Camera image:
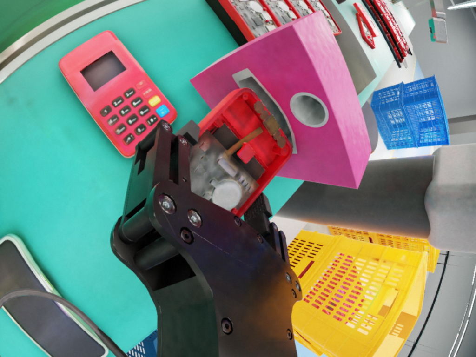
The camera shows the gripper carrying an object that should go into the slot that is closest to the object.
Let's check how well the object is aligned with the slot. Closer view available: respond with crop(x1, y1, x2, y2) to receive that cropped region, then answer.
crop(170, 60, 360, 250)
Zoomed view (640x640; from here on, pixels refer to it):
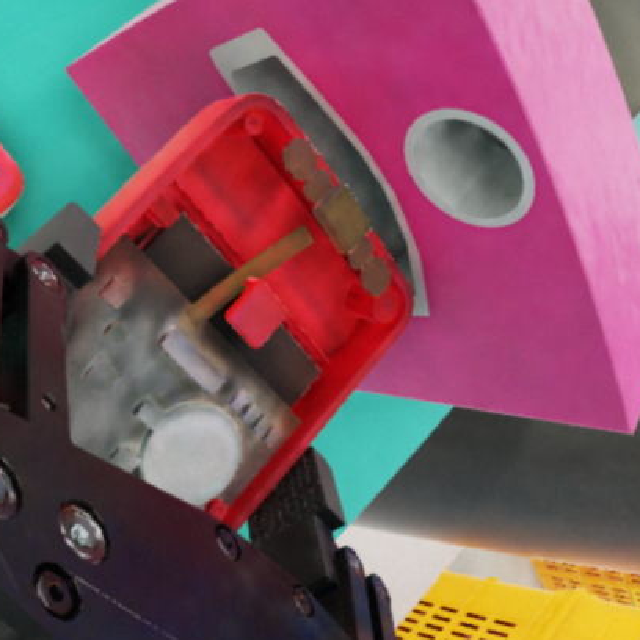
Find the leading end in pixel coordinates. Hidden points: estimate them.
[339, 199]
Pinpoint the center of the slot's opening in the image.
[339, 185]
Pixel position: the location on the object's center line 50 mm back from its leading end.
[174, 386]
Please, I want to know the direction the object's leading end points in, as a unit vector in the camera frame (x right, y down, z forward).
[0.64, -0.76, 0.12]
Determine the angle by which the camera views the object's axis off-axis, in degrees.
65°
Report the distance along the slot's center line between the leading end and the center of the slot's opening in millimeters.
6 mm
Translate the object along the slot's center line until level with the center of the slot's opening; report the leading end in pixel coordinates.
[355, 181]
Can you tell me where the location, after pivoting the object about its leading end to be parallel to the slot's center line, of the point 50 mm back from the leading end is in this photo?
[187, 379]
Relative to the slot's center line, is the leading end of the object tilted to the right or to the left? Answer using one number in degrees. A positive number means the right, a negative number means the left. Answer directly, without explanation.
+1
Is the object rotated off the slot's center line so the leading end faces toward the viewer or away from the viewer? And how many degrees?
Toward, 13°
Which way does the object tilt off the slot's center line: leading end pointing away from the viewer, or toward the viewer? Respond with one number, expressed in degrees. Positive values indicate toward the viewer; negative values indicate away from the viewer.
+13
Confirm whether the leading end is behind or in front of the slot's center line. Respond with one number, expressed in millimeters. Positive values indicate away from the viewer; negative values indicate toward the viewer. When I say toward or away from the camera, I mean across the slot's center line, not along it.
-4
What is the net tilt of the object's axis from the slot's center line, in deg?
13°
